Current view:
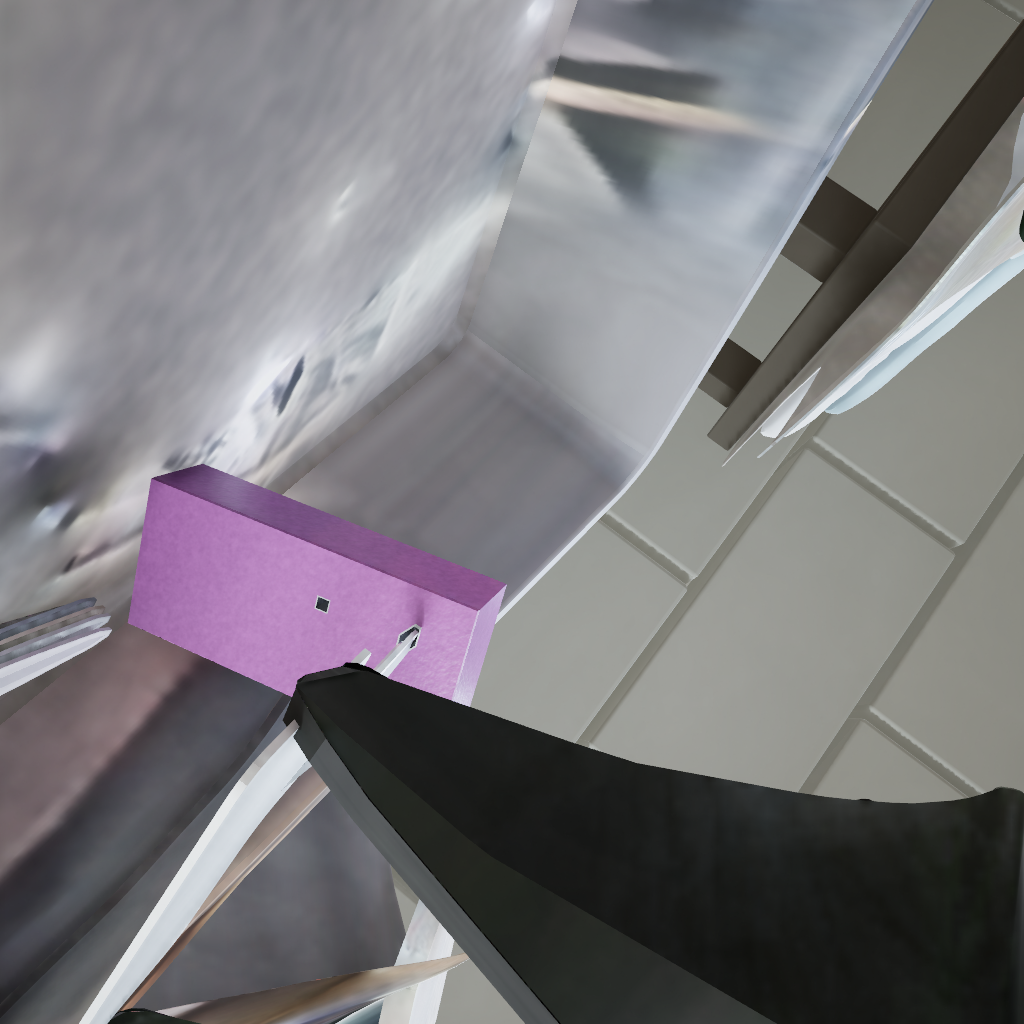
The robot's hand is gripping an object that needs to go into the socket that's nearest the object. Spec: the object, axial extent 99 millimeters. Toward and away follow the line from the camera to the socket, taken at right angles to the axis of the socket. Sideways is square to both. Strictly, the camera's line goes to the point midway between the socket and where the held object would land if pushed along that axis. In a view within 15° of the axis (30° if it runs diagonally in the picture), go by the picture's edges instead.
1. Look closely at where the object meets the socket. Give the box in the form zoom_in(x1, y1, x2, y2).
zoom_in(350, 580, 450, 680)
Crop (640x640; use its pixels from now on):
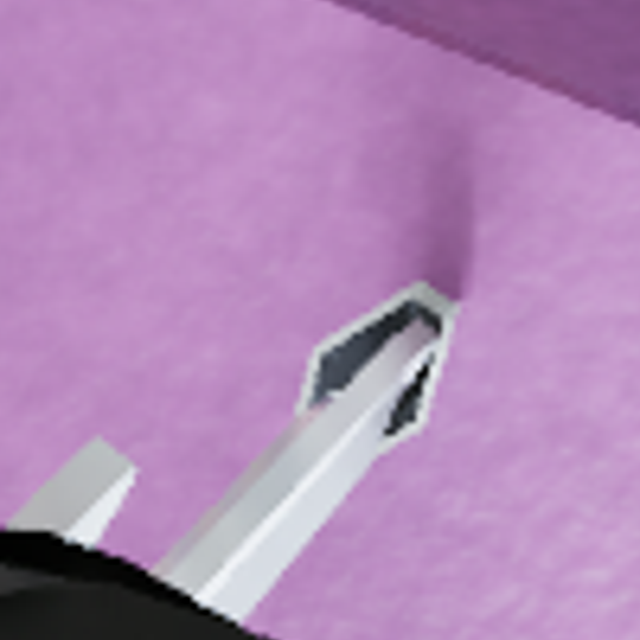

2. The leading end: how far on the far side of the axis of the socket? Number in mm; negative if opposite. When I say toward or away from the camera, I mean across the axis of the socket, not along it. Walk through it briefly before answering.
Leading end at [414, 349], socket at [368, 387]
Gap along the axis ≈ 0.4 mm
Pushed straight in, it lands at [419, 345]
Its miss has a component of 65.6 px to the near side
Scale that way ≈ 25.84 px/mm
Offset = 65.6 / 25.84 = 2.5 mm
Final answer: -2.5

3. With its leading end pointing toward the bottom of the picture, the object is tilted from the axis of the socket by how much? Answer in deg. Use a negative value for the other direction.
-4

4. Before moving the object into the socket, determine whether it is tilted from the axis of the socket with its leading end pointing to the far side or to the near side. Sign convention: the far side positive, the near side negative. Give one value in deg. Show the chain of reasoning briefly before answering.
Leading end at [414, 349]
10 mm back along its center line: [310, 466]
If it were straight, that would be at [286, 458]
The difference has a component of 12.6 px to the near side
At about 27.0 px/mm, that's 12.6 / 27.0 = 0.5 mm
Its rear end leans asin(0.5 / 10) = 3° that way, so its leading end points to the far side
Final answer: 3
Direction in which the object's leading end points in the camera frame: [0.23, -0.24, 0.94]
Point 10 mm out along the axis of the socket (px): [239, 497]
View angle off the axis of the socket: 32°
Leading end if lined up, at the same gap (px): [363, 391]
